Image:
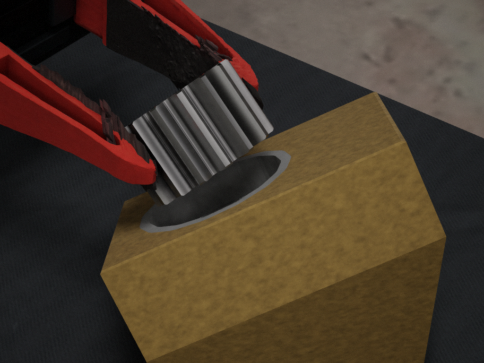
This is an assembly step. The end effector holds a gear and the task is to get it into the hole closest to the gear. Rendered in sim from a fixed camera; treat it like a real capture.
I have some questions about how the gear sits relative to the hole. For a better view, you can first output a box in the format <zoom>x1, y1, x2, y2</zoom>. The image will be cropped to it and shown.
<zoom>100, 10, 350, 260</zoom>
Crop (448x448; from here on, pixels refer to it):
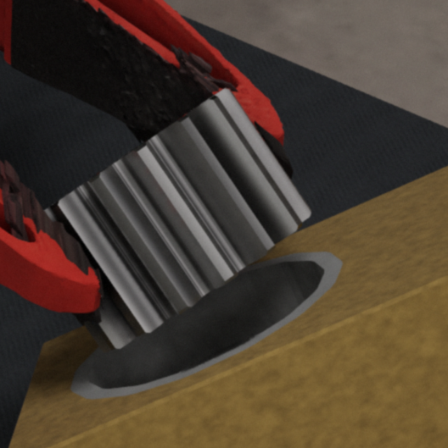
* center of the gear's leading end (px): [208, 282]
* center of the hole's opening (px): [205, 322]
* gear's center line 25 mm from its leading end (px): [124, 159]
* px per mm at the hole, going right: 5.9
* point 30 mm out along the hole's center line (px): [129, 166]
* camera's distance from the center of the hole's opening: 32.7 cm
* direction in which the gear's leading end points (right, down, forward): [0.56, 0.82, 0.11]
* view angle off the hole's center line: 75 degrees
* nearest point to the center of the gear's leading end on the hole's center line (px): [189, 289]
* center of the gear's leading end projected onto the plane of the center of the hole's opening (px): [224, 316]
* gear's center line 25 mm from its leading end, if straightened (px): [144, 150]
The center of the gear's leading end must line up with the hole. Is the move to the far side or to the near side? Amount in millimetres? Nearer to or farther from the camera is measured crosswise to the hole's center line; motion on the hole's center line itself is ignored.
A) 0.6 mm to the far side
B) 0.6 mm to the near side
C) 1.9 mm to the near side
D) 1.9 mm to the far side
D
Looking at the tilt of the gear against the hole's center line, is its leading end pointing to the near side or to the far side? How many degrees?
near side, 9 degrees
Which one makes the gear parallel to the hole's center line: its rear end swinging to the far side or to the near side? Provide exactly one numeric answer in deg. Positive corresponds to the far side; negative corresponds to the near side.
-9
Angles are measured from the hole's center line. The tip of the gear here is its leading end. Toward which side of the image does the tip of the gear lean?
Right
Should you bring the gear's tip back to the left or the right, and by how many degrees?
The left, 8°
